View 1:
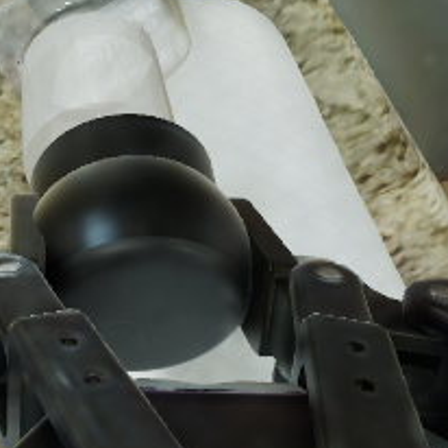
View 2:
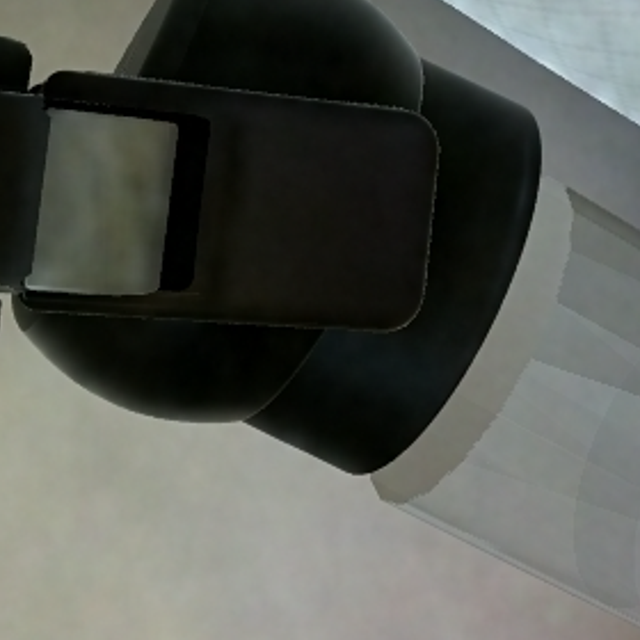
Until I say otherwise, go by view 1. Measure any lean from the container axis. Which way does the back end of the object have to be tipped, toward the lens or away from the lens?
Away from the lens

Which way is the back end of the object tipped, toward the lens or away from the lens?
Toward the lens

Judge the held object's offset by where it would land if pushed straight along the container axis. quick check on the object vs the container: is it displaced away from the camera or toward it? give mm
away from the camera, 4.5 mm

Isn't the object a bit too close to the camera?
No

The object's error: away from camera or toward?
Away from the camera.

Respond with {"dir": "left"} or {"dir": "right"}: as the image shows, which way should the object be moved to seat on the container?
{"dir": "left"}

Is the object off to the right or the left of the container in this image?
The right

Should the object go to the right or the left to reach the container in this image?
The left
